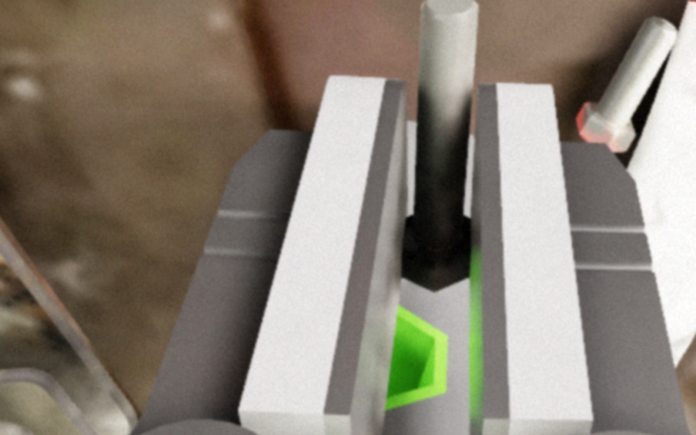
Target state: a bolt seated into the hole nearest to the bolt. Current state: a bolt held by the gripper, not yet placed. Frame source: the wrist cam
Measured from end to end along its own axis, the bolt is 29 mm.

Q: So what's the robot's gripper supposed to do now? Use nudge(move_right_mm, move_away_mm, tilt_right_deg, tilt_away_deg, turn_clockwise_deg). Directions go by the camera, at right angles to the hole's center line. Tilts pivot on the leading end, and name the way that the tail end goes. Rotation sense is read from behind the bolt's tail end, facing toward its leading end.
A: nudge(-2.2, -0.3, 13, 1, 0)

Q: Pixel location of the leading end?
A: x=435, y=264

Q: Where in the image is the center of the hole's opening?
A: x=384, y=352

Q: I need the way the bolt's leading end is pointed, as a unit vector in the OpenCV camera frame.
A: [-0.07, 0.84, 0.55]

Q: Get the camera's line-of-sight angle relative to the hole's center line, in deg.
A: 42.4

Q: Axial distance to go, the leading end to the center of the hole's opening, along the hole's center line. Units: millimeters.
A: 14.5 mm

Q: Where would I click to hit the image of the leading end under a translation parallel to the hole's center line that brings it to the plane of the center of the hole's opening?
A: x=404, y=356

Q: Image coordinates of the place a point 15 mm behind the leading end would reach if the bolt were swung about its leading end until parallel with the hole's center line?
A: x=474, y=151
